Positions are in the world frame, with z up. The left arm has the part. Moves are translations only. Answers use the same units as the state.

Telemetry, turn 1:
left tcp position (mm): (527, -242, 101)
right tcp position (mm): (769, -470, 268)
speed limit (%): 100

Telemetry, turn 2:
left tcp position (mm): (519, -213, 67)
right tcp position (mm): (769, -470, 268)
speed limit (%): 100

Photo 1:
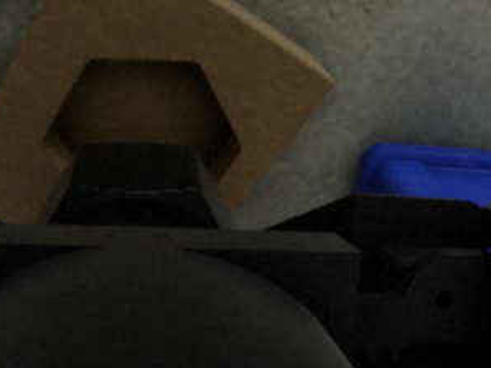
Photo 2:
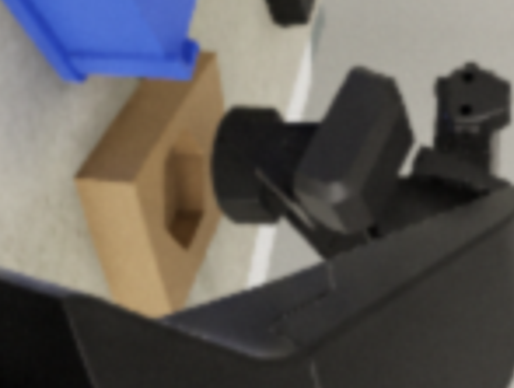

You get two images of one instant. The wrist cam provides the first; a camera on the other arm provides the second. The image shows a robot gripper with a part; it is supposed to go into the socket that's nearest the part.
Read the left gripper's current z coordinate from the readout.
67

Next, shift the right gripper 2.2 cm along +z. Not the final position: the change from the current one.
(0, 0, 22)

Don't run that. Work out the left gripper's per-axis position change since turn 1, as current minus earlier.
(-8, 29, -34)
